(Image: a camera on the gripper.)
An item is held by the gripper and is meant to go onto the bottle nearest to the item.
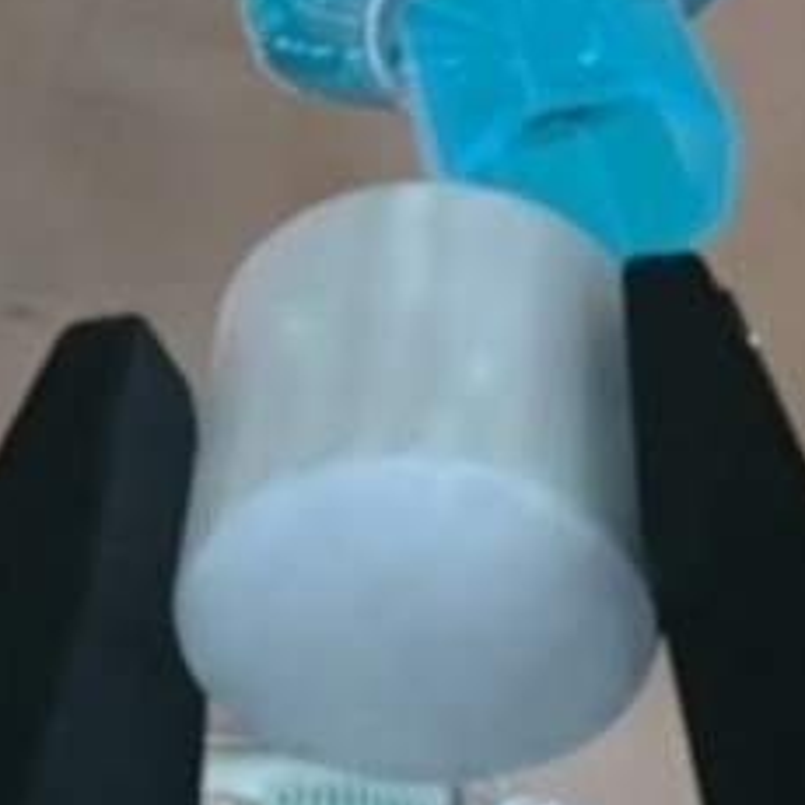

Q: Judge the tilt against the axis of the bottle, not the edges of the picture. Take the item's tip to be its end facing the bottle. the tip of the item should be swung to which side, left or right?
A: left

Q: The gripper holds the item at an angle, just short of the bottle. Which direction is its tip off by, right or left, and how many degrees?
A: Right, 11 degrees

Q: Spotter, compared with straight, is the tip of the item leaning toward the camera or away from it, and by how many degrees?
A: Away from the camera, 8°

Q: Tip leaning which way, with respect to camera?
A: Away from the camera.

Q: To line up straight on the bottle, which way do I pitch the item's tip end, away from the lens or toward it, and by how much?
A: Toward the lens, 8°

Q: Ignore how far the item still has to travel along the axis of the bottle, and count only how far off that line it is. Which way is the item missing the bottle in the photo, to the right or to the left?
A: It's missing it to the left.

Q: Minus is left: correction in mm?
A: 11 mm

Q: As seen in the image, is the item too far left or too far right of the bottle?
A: Too far left
